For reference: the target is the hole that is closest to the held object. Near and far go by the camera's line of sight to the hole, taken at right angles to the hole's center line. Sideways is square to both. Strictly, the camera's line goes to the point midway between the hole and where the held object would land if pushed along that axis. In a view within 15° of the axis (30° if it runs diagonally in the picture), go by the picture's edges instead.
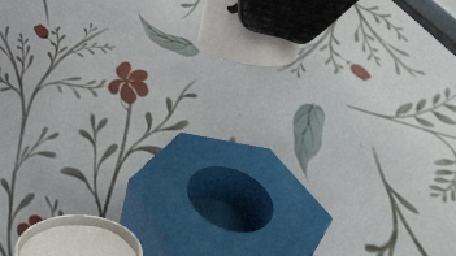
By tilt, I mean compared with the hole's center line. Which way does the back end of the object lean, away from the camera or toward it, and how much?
Away from the camera, 9 degrees.

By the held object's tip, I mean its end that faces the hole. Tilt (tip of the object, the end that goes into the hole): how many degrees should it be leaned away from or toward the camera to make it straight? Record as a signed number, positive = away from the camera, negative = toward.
9°

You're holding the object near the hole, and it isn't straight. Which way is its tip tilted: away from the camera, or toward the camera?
toward

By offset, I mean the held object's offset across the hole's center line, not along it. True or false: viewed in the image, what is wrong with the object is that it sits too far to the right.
False

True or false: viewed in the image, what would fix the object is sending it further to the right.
True

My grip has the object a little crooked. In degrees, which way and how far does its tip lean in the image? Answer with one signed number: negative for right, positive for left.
-6°

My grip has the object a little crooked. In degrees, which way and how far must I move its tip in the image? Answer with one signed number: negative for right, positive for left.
6°

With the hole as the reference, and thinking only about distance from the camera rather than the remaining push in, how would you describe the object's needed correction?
Closer to the camera

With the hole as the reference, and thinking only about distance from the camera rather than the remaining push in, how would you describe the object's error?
Further from the camera than the target

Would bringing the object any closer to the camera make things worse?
No
